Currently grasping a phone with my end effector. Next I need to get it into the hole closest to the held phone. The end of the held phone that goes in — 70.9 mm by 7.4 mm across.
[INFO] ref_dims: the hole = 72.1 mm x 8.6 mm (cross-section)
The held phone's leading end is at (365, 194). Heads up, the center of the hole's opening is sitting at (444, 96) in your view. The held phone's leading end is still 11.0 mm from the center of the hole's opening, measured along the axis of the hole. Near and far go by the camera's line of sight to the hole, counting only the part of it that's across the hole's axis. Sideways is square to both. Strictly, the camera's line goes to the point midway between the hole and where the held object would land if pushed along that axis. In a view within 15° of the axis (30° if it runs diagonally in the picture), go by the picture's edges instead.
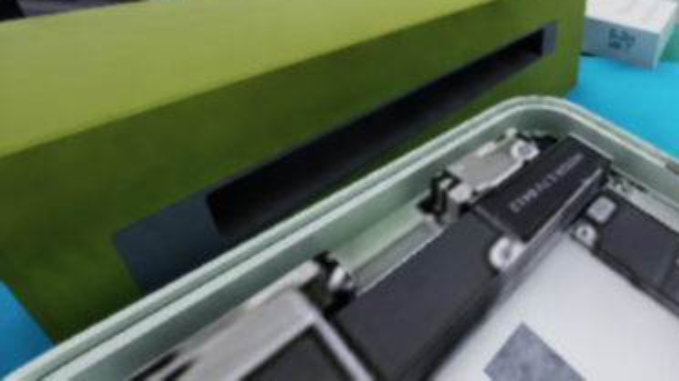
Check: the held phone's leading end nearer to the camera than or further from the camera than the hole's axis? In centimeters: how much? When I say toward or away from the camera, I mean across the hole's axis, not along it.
Nearer, 1.6 cm

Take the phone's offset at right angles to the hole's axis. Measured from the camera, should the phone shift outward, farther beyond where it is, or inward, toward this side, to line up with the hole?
Outward

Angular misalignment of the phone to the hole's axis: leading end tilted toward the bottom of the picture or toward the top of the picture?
Up

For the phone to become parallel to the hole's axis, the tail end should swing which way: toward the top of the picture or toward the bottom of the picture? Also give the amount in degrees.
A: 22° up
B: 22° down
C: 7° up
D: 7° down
C

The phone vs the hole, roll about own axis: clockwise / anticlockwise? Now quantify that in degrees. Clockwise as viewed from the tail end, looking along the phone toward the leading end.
Clockwise, 1°

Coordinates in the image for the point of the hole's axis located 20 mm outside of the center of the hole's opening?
(526, 132)

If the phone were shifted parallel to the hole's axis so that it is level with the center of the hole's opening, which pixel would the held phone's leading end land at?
(315, 162)

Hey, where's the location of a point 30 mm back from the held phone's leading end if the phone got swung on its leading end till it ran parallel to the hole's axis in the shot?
(557, 316)
